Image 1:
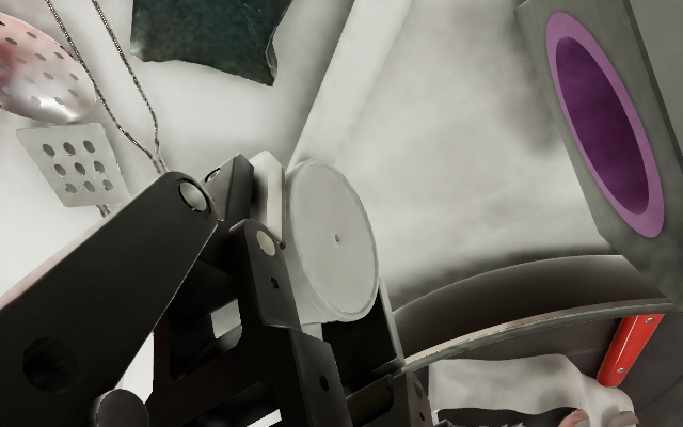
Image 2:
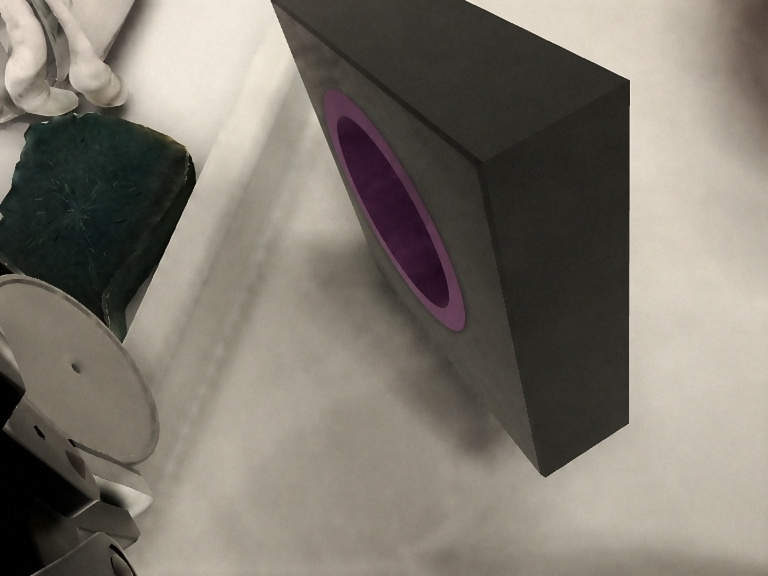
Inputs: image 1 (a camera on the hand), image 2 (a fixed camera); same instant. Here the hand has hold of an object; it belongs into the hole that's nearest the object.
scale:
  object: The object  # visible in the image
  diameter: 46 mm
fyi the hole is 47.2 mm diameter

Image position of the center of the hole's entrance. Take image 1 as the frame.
x=597, y=126
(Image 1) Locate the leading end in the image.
x=340, y=236
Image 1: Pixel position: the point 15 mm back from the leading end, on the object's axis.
x=297, y=250
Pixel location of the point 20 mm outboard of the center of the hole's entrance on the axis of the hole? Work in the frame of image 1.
x=518, y=160
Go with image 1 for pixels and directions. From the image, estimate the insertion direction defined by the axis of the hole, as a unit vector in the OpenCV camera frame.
[0.88, -0.38, -0.27]
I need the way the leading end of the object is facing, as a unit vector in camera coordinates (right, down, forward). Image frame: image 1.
[0.85, -0.28, -0.45]
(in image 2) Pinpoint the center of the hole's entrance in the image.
x=390, y=215
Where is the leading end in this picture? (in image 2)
x=80, y=365
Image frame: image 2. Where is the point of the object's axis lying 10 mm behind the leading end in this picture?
x=41, y=394
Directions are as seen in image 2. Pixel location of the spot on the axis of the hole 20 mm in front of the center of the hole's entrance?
x=311, y=259
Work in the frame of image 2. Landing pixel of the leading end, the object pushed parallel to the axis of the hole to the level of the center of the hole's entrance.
x=383, y=197
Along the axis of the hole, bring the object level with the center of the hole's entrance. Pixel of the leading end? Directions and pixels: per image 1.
x=603, y=126
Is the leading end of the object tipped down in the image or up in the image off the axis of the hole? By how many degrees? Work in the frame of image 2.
Up, 7 degrees
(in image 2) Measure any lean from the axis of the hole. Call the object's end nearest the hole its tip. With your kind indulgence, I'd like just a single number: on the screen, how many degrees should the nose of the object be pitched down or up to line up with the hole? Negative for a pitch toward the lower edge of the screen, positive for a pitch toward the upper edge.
-7°
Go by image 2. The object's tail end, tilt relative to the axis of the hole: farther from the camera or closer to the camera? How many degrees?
Farther, 9 degrees
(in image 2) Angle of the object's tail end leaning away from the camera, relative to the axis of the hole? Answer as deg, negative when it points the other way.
9
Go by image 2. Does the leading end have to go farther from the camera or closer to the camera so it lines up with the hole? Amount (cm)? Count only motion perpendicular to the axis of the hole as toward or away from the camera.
Farther, 0.27 cm
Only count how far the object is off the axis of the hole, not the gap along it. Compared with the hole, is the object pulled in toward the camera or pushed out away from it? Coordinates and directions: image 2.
Pulled in
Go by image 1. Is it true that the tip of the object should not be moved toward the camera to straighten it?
Yes
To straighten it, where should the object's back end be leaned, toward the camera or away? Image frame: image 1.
It should be leaned toward the camera.
